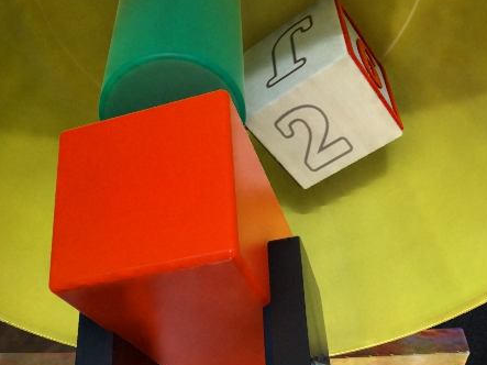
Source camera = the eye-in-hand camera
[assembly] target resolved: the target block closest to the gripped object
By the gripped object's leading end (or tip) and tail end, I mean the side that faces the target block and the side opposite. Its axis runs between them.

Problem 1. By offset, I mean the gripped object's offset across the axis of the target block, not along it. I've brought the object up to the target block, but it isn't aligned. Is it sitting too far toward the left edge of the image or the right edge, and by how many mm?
The right edge, 6 mm

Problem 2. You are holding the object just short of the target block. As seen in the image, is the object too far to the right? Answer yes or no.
Yes

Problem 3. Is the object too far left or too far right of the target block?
right

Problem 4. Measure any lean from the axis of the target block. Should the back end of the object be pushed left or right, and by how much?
Left, 3°

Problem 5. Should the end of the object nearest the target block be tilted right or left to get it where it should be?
right

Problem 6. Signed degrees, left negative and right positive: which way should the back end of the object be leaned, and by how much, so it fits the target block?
-3°

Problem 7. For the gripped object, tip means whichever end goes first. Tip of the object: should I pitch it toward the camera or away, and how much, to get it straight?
Away, 15°

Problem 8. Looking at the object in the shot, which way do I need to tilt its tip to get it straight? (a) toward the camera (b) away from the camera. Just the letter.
b

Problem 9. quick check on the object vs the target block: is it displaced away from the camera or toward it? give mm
away from the camera, 12 mm

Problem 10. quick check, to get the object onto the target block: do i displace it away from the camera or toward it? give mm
toward the camera, 12 mm
